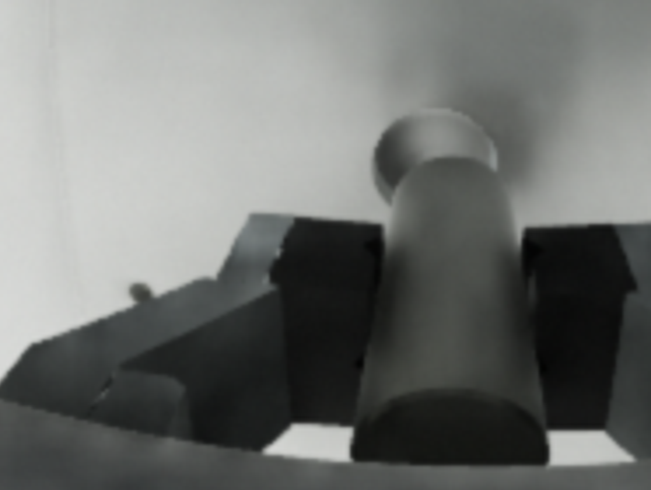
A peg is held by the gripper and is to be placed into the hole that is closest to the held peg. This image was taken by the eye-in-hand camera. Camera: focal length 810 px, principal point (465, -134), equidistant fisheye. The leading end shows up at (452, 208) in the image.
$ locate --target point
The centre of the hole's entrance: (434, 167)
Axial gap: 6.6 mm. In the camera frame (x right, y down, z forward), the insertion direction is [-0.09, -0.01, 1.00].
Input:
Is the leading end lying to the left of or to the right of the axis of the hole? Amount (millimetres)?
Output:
Right, 1.6 mm
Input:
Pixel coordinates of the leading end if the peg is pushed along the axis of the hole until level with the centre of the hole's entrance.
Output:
(449, 189)
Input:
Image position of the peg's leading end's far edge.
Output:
(460, 258)
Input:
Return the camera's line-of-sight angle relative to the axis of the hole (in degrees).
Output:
22°
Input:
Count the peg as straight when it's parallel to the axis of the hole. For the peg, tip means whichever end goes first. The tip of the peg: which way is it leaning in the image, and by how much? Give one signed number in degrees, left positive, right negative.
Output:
-5°
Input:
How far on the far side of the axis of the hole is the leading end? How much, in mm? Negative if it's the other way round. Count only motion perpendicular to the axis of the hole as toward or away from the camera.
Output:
+3.8
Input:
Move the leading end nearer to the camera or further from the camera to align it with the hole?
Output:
Nearer
